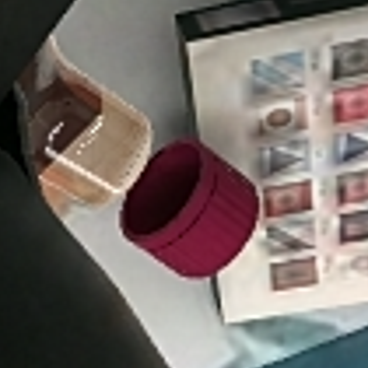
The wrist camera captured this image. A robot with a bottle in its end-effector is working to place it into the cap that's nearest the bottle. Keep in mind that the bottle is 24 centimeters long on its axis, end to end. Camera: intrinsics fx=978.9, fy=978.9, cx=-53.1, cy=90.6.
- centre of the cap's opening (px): (162, 189)
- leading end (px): (112, 158)
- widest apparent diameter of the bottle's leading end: 107 px
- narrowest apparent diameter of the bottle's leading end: 61 px
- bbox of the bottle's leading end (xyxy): [76, 110, 151, 207]
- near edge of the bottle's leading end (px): (139, 176)
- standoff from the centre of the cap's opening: 20 mm
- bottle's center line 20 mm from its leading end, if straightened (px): (47, 113)
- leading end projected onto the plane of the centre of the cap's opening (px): (175, 201)
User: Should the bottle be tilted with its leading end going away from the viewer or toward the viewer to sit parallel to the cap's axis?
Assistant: toward
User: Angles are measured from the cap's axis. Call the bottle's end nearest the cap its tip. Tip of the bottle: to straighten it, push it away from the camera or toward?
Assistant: Toward
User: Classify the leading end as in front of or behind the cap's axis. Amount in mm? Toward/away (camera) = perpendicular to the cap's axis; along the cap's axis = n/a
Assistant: in front, 9 mm
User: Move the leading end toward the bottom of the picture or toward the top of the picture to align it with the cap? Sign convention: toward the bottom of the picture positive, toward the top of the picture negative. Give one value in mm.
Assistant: -1
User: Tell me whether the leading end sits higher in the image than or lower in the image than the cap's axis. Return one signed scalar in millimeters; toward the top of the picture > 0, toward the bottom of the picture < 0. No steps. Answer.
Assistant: -1
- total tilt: 9 deg
